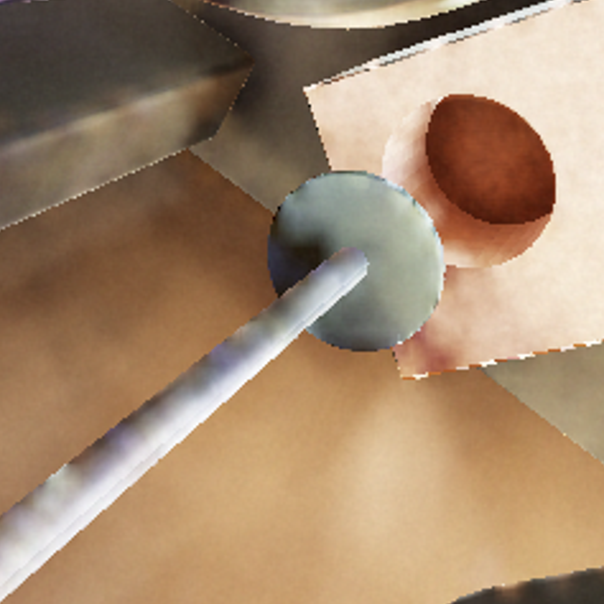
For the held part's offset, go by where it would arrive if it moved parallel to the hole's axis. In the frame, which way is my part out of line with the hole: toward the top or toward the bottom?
bottom
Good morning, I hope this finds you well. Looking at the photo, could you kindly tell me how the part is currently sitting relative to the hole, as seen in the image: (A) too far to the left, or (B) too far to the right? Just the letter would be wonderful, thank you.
A
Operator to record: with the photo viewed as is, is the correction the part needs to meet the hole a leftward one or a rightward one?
Rightward
